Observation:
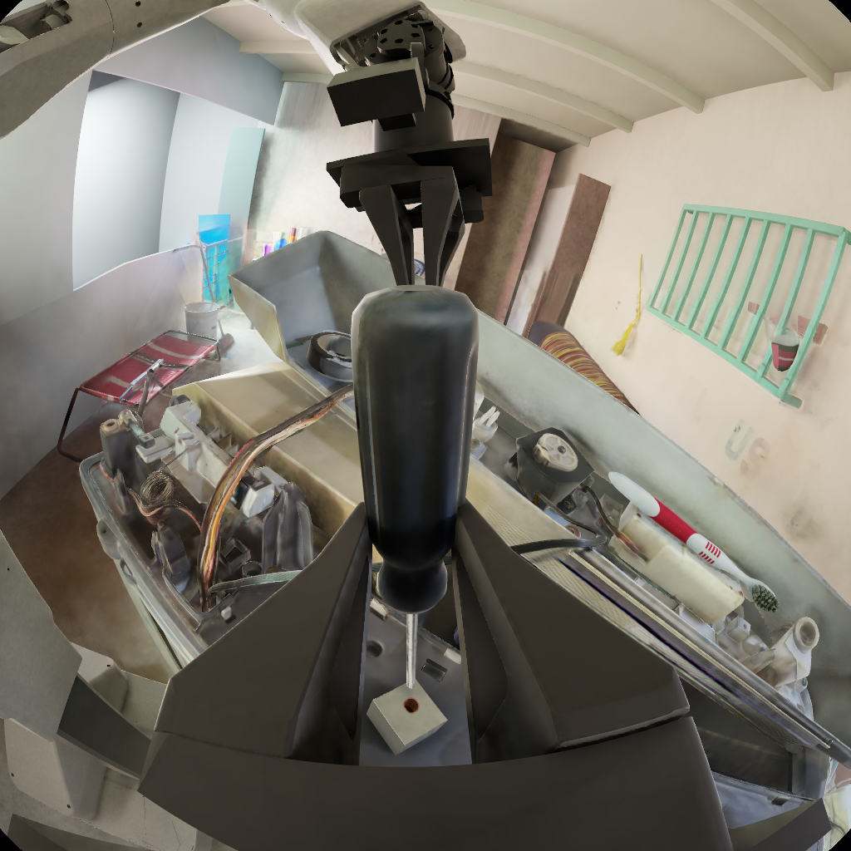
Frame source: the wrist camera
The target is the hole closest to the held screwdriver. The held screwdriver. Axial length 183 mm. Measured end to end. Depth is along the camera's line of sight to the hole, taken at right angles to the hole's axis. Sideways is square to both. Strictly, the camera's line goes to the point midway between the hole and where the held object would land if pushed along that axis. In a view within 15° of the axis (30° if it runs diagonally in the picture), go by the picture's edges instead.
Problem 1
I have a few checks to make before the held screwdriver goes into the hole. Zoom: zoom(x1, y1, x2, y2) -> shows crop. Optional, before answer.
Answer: zoom(360, 640, 460, 740)
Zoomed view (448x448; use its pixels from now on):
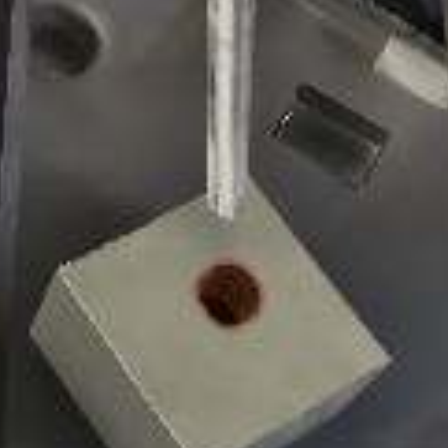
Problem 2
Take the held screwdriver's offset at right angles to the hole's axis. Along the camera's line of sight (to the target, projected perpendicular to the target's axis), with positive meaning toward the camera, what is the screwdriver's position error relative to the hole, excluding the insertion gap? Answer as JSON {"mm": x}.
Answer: {"mm": -7.7}
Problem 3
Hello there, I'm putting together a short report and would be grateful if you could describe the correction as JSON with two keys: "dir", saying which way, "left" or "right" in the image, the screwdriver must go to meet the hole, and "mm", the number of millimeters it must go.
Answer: {"dir": "right", "mm": 4.9}
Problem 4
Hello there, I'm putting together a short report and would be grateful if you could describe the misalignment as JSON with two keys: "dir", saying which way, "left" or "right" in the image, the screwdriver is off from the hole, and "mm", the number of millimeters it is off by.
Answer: {"dir": "left", "mm": 4.9}
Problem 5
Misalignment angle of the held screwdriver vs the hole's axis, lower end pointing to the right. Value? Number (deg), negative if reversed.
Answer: 11
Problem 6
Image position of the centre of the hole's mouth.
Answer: [229, 294]
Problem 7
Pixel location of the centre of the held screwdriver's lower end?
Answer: [226, 219]
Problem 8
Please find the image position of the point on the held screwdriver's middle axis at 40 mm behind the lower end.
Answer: [223, 63]
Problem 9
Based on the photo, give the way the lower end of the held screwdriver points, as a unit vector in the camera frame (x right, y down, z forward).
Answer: [-0.02, 0.86, 0.50]
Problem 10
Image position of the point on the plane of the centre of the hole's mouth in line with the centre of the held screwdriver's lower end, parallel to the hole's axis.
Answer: [225, 221]
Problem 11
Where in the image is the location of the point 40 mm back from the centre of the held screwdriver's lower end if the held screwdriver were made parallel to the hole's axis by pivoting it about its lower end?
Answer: [315, 73]
